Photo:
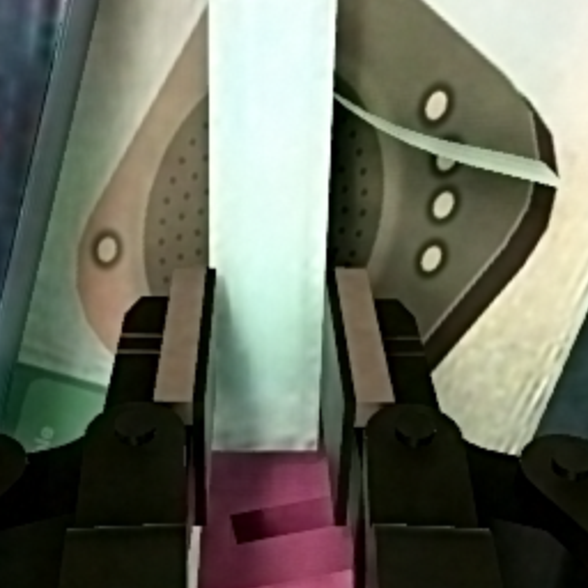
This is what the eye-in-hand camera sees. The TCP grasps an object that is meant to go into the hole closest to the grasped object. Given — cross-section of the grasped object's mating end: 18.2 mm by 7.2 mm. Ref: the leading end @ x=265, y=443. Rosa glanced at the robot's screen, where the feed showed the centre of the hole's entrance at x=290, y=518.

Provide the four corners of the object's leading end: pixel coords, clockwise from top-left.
x=215, y=431, x=318, y=435, x=317, y=456, x=210, y=452

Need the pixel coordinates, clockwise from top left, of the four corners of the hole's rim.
x=229, y=515, x=349, y=492, x=355, y=521, x=229, y=545

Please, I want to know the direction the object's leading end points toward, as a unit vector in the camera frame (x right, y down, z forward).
[-0.02, 0.94, 0.33]

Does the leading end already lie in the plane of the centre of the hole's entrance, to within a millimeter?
no

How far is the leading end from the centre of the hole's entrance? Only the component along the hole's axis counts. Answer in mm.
5.9 mm

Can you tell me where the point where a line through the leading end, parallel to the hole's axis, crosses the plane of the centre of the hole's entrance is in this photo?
x=272, y=473

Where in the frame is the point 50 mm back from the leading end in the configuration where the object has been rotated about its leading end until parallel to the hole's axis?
x=203, y=160

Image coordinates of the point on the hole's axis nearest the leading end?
x=284, y=486

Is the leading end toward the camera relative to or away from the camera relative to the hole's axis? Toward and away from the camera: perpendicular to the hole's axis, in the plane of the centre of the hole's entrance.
away

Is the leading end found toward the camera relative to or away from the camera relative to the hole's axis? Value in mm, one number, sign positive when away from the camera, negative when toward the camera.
15.3

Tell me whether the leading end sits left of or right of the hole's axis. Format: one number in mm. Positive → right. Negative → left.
-1.5

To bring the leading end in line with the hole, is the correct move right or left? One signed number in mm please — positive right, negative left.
1.5

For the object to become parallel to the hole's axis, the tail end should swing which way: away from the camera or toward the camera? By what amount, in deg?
away, 2°

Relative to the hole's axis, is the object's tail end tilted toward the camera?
yes

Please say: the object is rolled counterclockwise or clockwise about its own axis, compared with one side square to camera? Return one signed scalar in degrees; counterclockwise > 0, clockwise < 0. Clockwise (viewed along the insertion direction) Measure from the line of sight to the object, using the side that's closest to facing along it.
-4

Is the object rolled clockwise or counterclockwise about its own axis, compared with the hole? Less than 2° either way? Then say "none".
clockwise

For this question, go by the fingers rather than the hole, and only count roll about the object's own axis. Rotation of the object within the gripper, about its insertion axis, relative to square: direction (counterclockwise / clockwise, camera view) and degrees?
clockwise, 5°

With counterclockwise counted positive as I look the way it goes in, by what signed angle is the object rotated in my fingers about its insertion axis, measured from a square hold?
-5°
